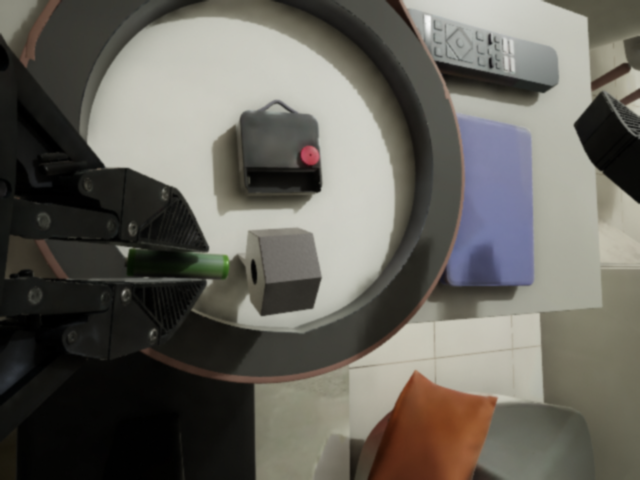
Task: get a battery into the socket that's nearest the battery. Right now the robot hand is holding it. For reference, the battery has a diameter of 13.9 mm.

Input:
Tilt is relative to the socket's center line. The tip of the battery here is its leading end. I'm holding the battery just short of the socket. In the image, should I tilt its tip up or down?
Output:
Up
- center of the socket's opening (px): (253,271)
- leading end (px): (227,267)
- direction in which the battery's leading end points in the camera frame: [0.90, 0.09, 0.44]
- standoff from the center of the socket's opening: 14.7 mm
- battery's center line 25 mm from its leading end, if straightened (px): (178,271)
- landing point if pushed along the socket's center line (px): (253,264)
